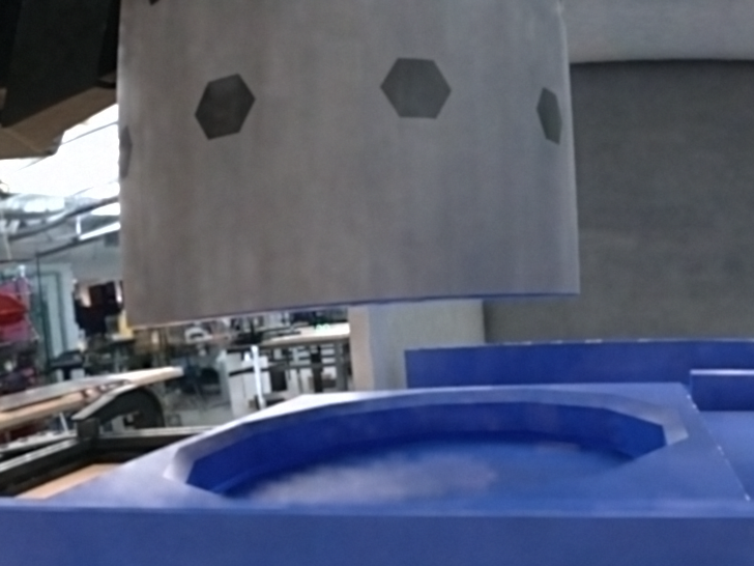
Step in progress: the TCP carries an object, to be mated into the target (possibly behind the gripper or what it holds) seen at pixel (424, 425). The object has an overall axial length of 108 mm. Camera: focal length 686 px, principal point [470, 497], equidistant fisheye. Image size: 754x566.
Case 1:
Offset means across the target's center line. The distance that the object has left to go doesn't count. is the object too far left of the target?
yes
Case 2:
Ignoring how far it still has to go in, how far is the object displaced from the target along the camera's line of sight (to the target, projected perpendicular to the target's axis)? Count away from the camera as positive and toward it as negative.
+2.0 mm
